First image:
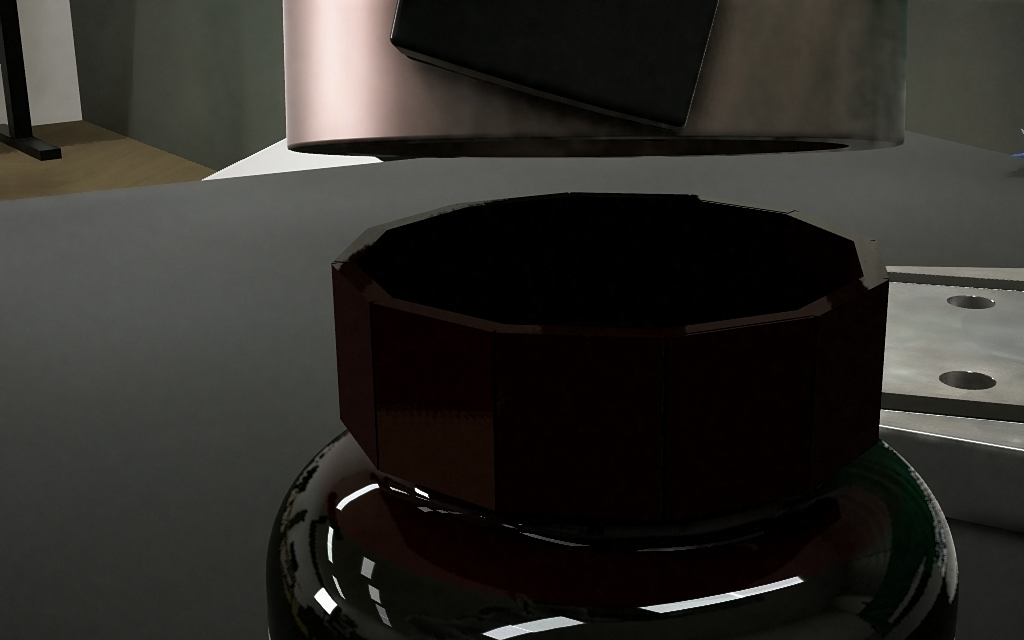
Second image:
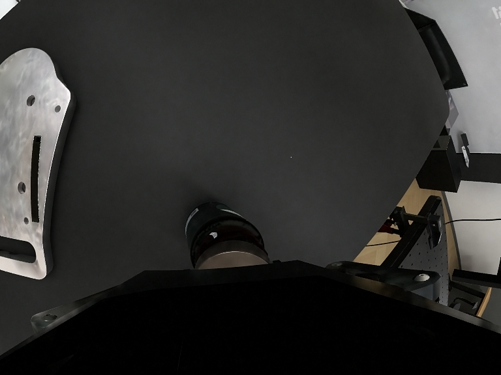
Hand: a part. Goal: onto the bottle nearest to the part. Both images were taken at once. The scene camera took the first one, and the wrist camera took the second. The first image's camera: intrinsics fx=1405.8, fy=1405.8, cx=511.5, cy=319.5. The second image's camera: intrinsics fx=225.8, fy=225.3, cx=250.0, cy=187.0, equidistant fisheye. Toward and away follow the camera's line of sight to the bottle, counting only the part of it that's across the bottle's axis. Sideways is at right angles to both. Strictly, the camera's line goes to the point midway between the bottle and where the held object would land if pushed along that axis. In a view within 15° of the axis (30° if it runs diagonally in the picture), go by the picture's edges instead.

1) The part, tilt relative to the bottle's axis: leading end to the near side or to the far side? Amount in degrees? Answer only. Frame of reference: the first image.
Near side, 12.8°
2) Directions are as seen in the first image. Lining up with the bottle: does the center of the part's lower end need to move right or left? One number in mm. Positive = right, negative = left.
2
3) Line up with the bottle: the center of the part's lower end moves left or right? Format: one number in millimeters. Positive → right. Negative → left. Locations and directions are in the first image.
2
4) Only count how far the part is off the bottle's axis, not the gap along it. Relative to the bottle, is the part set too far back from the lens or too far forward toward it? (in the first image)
Too far back from the lens, 6 mm.
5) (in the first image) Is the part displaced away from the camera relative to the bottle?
Yes
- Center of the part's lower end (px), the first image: (591, 149)
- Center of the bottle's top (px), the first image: (608, 250)
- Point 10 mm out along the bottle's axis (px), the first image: (609, 137)
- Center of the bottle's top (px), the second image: (238, 267)
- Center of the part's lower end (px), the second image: (233, 276)
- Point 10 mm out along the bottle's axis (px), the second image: (242, 273)
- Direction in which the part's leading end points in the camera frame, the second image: [-0.11, -0.13, 0.99]
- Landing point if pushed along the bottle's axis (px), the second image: (231, 271)
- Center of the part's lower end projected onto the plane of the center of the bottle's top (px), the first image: (591, 234)
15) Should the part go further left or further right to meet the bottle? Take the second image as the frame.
right
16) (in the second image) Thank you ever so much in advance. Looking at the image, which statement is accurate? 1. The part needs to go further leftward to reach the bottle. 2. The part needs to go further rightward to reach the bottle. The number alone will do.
2
